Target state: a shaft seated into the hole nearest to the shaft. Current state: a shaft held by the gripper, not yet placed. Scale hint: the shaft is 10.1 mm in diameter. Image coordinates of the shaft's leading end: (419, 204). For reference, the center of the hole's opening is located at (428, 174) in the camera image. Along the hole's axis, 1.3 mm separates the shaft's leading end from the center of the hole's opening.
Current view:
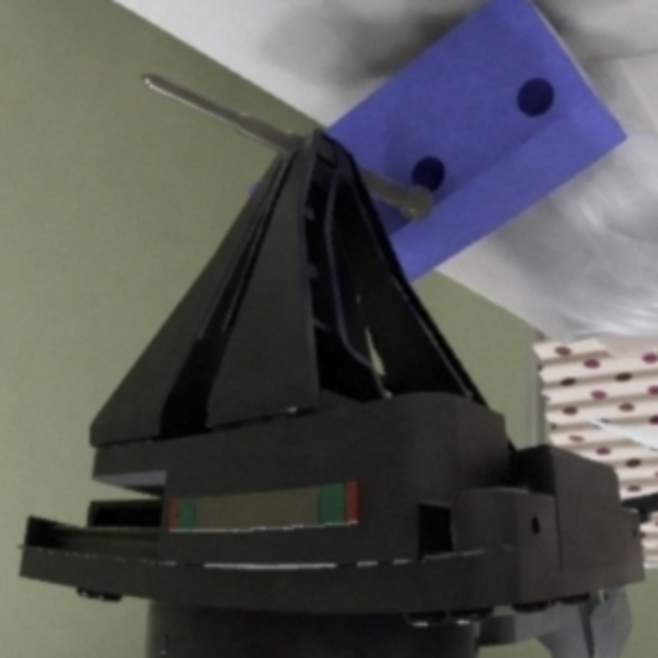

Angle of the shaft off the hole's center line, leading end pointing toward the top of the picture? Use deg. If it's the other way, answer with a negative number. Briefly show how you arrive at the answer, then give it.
Leading end at (419, 204)
50 mm back along its center line: (309, 154)
If it were straight, that would be at (311, 159)
The difference has a component of 3.9 px toward the top of the picture
At about 4.29 px/mm, that's 3.9 / 4.29 = 0.9 mm
Its back end leans asin(0.9 / 50) = 1° that way, so its leading end points toward the bottom of the picture
Answer: -1
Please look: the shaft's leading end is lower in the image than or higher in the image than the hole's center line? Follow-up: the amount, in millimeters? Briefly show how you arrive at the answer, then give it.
Leading end at (419, 204), hole at (428, 174)
Gap along the axis ≈ 1.3 mm
Pushed straight in, it lands at (421, 205)
Its miss has a component of 30.8 px toward the bottom of the picture
Scale that way ≈ 3.45 px/mm
Offset = 30.8 / 3.45 = 8.9 mm
Answer: Lower, 8.9 mm
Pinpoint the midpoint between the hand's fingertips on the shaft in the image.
(321, 158)
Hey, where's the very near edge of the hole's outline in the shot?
(443, 181)
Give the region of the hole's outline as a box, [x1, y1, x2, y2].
[411, 156, 445, 193]
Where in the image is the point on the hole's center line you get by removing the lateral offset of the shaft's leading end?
(426, 173)
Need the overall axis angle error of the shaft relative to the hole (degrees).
2°
